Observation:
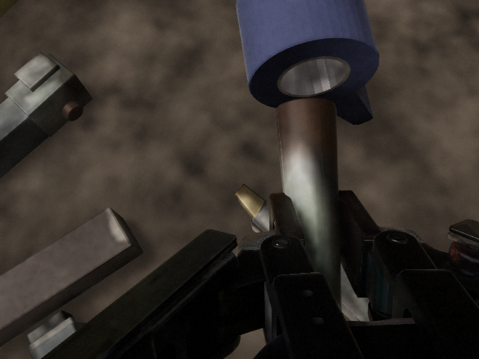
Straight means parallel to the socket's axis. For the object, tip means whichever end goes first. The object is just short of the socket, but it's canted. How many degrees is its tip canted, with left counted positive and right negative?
-7.2°

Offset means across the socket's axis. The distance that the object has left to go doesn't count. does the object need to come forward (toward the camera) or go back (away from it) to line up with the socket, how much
back, 3.0 mm

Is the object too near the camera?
Yes

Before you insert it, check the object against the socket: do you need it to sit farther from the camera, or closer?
Farther

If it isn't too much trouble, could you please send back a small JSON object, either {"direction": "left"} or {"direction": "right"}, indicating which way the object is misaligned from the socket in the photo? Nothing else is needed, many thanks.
{"direction": "left"}

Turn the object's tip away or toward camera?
away
